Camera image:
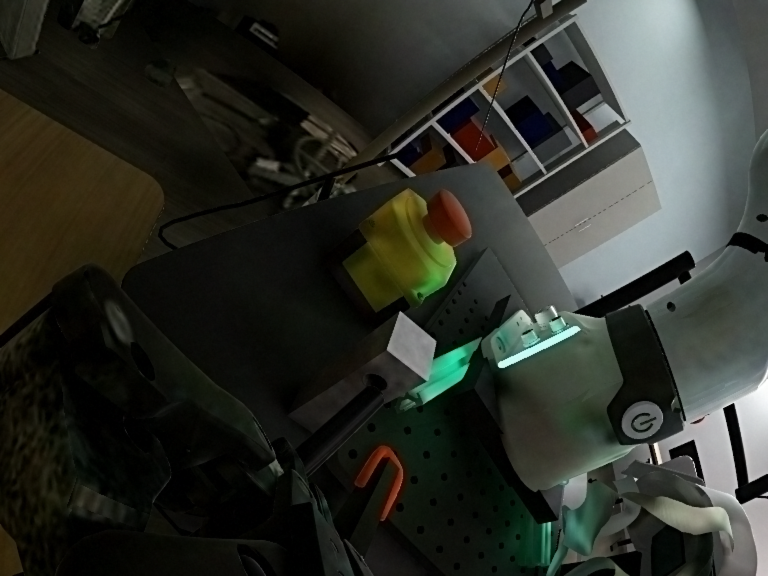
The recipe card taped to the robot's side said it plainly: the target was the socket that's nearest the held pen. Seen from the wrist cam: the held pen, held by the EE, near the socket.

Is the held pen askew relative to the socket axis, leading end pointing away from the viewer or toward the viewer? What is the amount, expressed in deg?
away, 4°
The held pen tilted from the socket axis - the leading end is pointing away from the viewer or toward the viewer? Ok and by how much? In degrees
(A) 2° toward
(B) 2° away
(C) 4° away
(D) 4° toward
C
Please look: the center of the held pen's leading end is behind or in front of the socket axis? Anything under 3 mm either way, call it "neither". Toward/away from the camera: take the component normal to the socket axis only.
neither
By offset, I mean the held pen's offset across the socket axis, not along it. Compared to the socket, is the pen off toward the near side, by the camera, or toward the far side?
Toward the far side, 1.1 mm.
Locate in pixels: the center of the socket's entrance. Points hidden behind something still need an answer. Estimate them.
(374, 382)
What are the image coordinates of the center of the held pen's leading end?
(376, 393)
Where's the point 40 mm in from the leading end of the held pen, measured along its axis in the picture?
(316, 450)
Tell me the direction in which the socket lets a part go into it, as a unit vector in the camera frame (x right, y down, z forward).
[0.24, -0.56, 0.79]
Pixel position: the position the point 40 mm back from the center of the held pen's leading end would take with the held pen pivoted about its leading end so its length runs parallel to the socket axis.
(349, 471)
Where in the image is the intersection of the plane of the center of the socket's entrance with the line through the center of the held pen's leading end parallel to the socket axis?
(379, 385)
